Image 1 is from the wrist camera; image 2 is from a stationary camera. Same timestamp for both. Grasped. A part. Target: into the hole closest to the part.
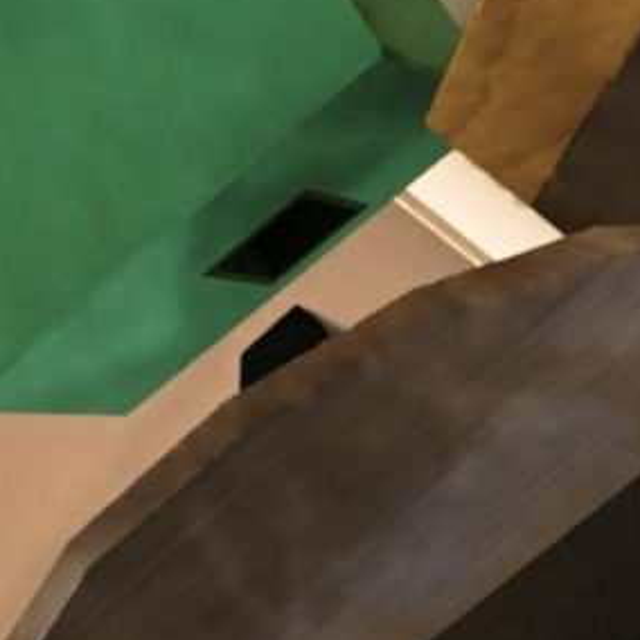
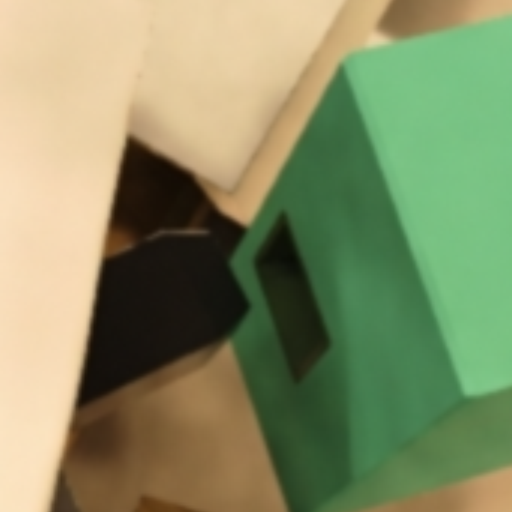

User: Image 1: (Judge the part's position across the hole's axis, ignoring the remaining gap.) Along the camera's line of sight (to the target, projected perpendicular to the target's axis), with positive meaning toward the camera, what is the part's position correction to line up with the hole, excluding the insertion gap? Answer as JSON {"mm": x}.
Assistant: {"mm": 3.5}
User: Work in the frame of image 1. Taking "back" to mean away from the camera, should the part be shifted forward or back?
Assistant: forward
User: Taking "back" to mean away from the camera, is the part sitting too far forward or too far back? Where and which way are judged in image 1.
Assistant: too far back
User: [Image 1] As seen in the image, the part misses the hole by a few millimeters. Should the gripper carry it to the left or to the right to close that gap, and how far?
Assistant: To the right, 4.5 mm
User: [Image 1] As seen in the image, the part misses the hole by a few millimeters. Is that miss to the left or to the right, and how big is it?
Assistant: To the left, 4.5 mm
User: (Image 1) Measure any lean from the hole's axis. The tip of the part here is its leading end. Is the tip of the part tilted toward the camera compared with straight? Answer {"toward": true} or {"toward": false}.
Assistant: {"toward": false}
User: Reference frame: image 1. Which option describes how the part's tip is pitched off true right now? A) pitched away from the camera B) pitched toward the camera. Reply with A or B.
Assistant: A
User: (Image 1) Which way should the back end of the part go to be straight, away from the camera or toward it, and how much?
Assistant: Away from the camera, 11 degrees.
